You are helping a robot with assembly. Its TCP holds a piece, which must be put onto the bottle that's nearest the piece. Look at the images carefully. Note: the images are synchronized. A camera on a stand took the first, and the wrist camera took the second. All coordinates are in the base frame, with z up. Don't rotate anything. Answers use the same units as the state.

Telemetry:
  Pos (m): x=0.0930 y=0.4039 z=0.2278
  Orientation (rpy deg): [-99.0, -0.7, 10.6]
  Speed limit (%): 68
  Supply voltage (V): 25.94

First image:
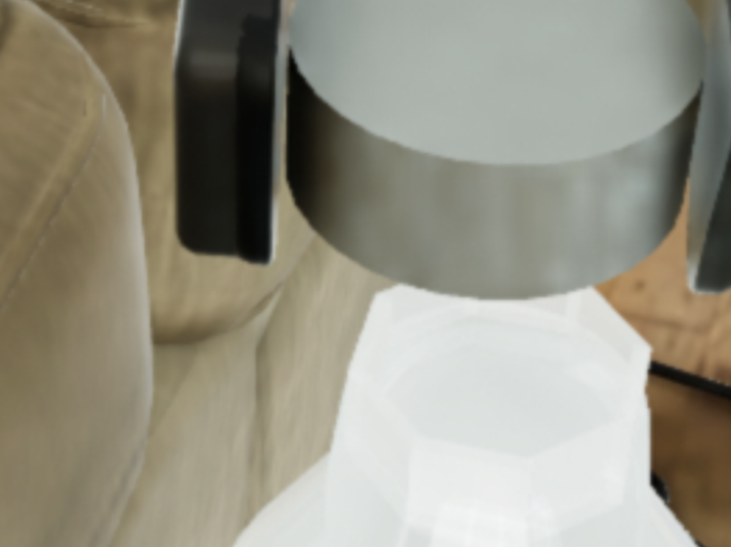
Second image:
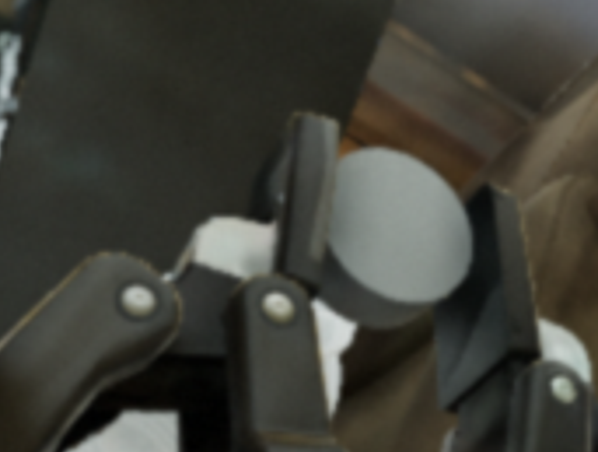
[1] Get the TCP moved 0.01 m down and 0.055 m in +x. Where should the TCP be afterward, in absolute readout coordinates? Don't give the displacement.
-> x=0.1480 y=0.4039 z=0.2178
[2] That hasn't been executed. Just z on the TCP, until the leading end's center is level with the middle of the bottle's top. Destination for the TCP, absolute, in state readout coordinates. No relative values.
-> x=0.0930 y=0.4039 z=0.2068
